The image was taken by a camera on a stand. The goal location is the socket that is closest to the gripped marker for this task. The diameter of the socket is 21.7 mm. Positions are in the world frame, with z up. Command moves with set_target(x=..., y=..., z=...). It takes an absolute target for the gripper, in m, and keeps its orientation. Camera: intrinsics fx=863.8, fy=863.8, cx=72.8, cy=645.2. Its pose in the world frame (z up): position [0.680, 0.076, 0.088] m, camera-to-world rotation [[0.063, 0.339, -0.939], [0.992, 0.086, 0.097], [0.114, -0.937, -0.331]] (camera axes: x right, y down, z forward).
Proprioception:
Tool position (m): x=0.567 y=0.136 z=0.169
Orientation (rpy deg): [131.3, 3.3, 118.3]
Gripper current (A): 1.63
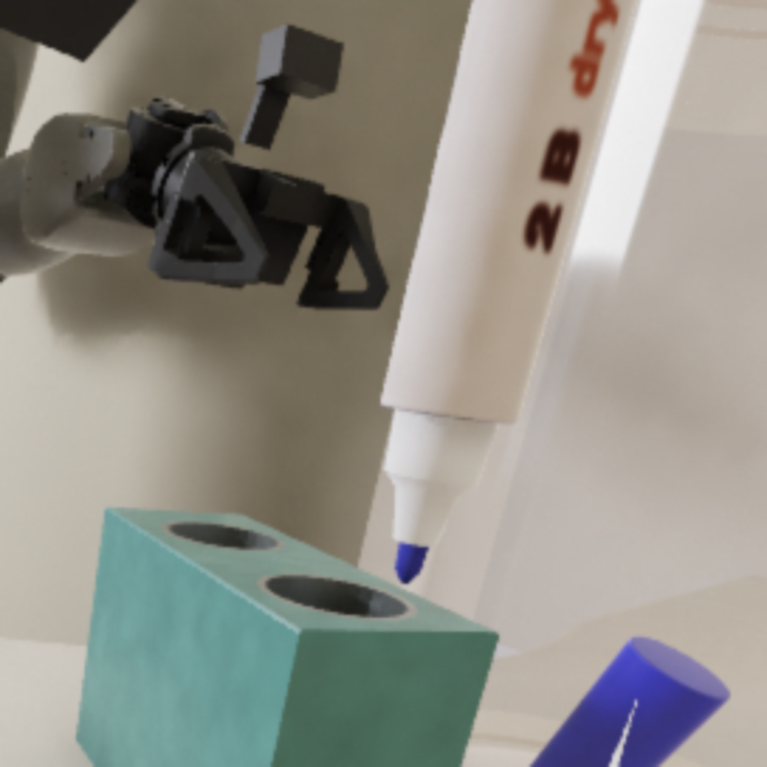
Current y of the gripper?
0.136 m

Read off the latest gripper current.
1.63 A

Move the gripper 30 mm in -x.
set_target(x=0.537, y=0.136, z=0.169)
